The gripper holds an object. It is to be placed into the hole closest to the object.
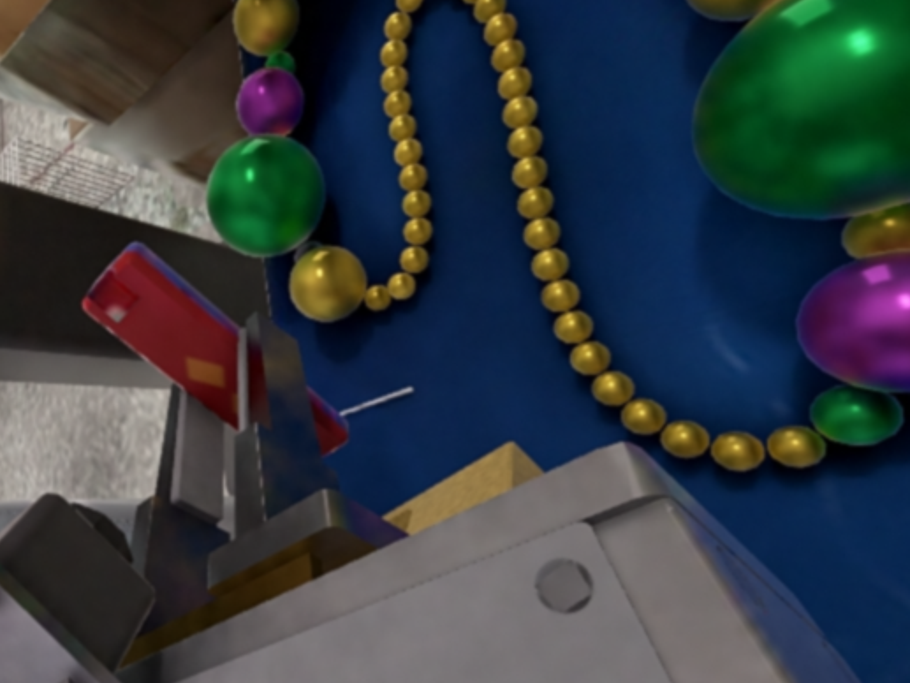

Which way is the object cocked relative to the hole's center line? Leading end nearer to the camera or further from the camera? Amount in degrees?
further, 20°
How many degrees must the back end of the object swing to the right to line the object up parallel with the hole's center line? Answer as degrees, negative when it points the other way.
6
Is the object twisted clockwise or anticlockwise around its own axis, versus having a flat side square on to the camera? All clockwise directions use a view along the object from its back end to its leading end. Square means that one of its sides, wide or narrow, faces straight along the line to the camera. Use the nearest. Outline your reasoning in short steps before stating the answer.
Across its leading end, its midline runs from [293, 468] to [351, 432]
Square to the camera, that would run from [297, 480] to [346, 422]
So it's rolled about 32° clockwise
=> clockwise
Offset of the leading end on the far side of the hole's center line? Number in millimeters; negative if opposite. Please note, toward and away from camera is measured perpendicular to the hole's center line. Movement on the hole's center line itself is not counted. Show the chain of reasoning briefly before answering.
Leading end at [321, 451], hole at [372, 540]
Gap along the axis ≈ 25.9 mm
Pushed straight in, it lands at [384, 516]
Its miss has a component of 10.0 px further from the camera
Scale that way ≈ 1.22 px/mm
Offset = 10.0 / 1.22 = 8.2 mm
=> 8.2
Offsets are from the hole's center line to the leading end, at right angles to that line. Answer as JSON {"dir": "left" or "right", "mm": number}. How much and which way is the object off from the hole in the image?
{"dir": "right", "mm": 7.2}
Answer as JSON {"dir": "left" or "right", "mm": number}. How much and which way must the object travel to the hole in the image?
{"dir": "left", "mm": 7.2}
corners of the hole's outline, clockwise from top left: [345, 545], [414, 505], [405, 535], [332, 575]
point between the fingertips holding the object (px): [231, 365]
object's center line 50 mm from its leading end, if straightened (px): [203, 329]
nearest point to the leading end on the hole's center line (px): [307, 472]
